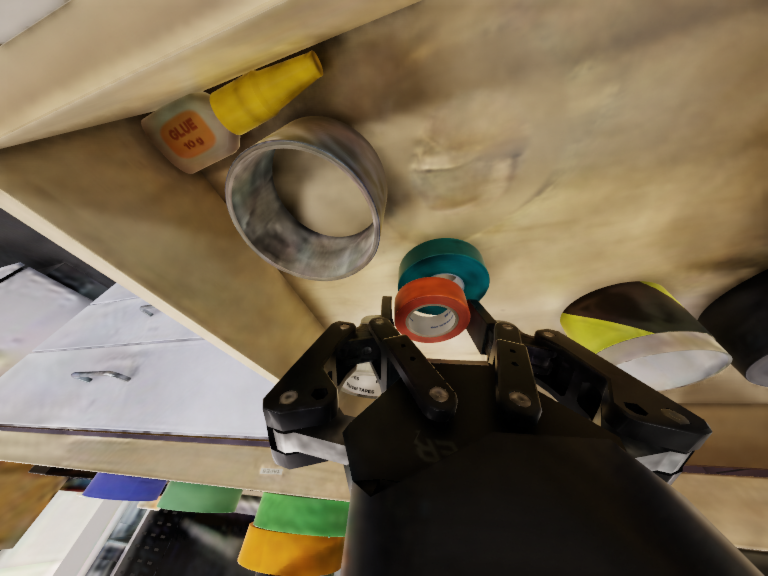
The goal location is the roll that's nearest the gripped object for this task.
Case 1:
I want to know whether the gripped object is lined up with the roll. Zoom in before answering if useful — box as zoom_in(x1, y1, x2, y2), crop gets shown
zoom_in(280, 120, 500, 340)
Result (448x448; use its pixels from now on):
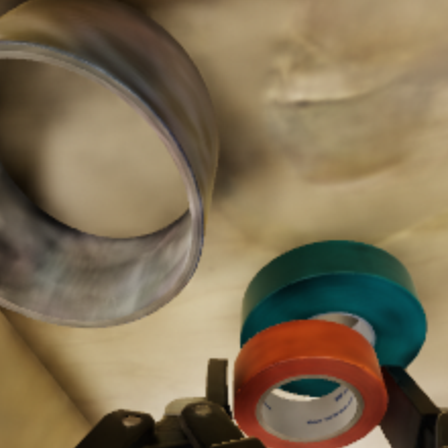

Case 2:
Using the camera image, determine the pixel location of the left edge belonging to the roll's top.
(240, 353)

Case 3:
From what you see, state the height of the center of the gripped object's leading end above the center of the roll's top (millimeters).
17

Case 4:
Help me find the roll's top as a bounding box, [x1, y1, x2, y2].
[240, 272, 426, 398]

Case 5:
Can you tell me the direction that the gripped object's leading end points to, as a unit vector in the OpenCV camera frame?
[0.05, -0.67, 0.74]

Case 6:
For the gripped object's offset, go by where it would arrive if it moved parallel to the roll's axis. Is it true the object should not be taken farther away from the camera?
No

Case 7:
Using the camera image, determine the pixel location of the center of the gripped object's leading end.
(303, 371)

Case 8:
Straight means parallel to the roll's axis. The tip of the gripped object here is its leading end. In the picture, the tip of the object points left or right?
left

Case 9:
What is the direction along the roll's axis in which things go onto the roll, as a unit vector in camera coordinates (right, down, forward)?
[0.08, -0.73, 0.68]

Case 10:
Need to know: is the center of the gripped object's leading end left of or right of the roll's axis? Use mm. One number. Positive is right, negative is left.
-11

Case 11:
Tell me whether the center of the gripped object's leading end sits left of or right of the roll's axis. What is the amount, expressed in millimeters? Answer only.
11 mm left

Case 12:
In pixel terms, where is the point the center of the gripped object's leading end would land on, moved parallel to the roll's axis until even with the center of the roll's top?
(301, 339)
